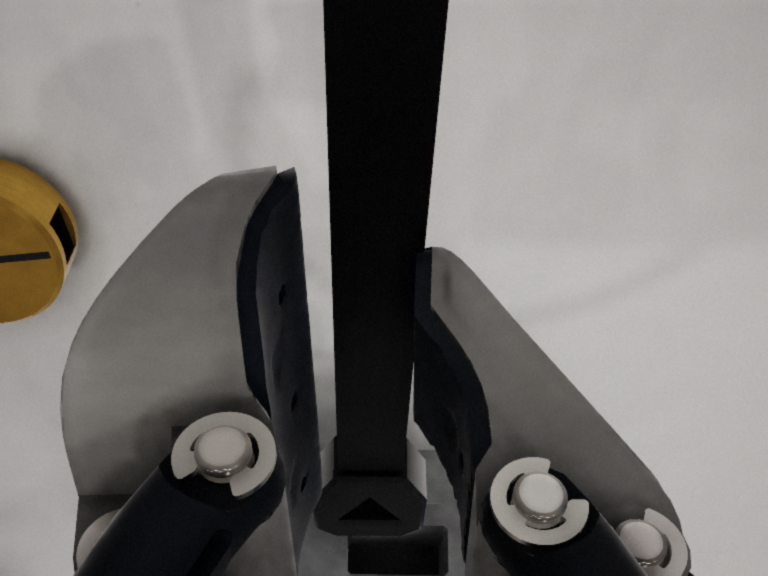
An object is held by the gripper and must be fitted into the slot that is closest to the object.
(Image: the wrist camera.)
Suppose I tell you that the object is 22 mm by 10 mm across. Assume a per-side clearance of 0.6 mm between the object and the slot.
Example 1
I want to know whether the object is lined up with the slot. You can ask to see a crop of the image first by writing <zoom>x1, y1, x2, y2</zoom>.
<zoom>140, 176, 540, 576</zoom>
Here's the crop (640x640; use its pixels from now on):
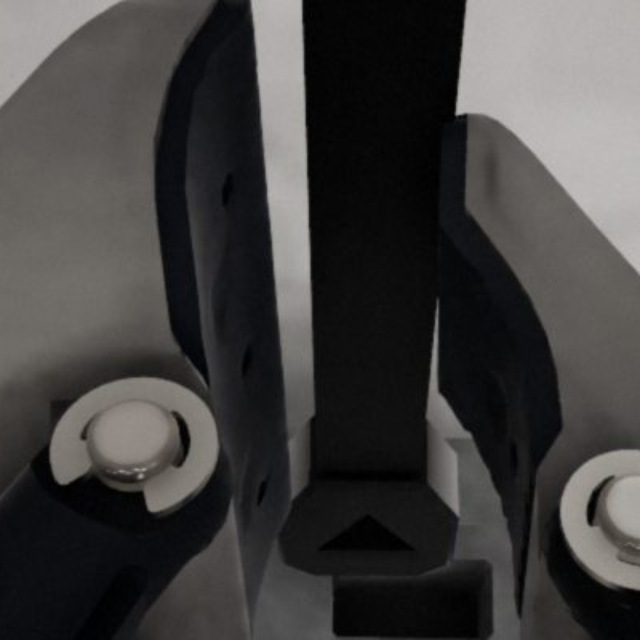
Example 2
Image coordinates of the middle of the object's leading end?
(365, 541)
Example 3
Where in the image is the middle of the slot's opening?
(412, 597)
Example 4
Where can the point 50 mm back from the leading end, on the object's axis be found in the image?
(372, 346)
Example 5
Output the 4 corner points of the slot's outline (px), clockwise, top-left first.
(333, 557), (492, 559), (493, 639), (330, 636)
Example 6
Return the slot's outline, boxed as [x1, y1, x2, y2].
[330, 557, 493, 639]
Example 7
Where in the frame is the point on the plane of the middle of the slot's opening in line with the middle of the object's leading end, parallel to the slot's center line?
(363, 573)
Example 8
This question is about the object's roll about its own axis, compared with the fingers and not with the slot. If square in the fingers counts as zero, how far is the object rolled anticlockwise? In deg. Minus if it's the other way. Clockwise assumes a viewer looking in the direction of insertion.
0
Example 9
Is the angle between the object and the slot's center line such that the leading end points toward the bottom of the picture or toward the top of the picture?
Down
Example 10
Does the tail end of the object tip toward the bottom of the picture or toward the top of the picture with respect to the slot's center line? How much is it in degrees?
Up, 11°
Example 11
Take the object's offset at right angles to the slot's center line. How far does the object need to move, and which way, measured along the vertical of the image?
3.3 mm toward the bottom
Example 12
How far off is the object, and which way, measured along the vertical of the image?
3.3 mm toward the top
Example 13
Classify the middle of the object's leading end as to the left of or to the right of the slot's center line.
Left
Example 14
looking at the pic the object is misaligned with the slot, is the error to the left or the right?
to the left
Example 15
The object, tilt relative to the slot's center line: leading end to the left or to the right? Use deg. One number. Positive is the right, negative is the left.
0
